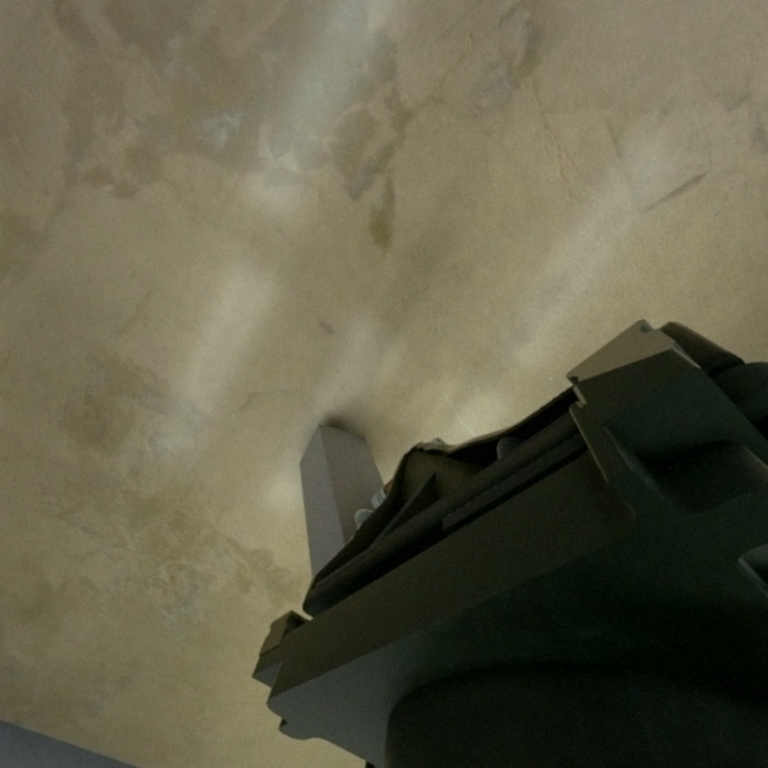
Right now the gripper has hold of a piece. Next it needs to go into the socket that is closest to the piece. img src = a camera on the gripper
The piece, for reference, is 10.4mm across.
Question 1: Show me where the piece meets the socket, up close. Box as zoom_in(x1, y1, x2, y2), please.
zoom_in(330, 480, 430, 580)
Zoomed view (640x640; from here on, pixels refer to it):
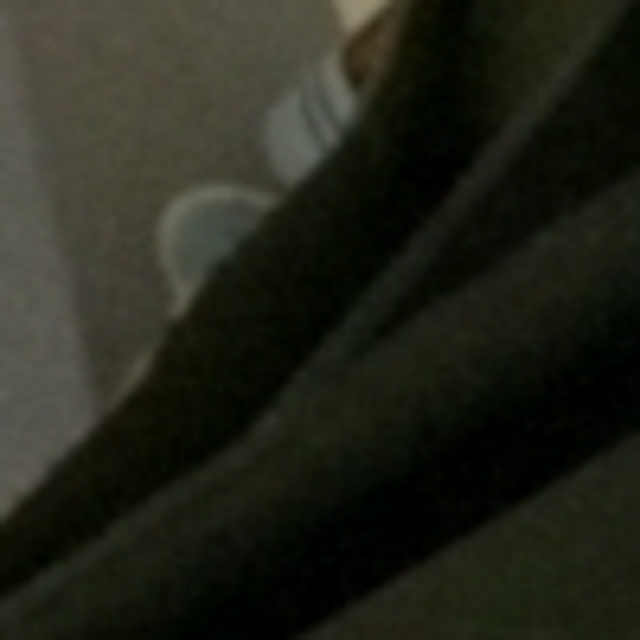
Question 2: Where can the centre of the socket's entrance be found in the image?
(266, 277)
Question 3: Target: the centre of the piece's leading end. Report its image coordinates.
(316, 172)
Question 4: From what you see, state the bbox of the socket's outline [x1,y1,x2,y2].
[170, 197, 359, 362]
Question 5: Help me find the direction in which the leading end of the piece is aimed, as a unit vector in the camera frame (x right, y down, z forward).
[-0.65, 0.71, 0.27]
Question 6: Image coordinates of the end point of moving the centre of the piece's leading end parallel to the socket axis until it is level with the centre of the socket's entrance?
(286, 221)
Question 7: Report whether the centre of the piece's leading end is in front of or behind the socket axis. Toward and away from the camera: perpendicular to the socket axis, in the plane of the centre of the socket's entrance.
Behind
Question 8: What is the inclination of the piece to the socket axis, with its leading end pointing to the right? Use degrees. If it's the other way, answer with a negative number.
-14
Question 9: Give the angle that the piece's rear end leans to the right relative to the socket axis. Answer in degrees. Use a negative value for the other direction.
+14
